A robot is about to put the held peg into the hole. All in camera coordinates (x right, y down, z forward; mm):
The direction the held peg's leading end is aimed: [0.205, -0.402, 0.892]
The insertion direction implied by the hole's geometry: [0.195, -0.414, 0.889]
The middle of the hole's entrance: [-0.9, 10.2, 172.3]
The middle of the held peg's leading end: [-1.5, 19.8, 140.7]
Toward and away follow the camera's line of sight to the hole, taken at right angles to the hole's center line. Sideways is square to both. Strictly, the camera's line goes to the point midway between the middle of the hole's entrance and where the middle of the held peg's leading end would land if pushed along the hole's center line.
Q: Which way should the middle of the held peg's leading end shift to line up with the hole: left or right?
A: left

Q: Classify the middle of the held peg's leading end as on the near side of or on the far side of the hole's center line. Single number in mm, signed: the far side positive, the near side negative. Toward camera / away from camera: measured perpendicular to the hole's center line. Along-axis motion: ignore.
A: -6.3

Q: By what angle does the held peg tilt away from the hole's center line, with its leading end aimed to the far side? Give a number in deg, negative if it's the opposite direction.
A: 0

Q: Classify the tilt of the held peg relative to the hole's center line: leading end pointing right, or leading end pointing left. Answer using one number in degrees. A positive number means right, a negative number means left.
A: 1
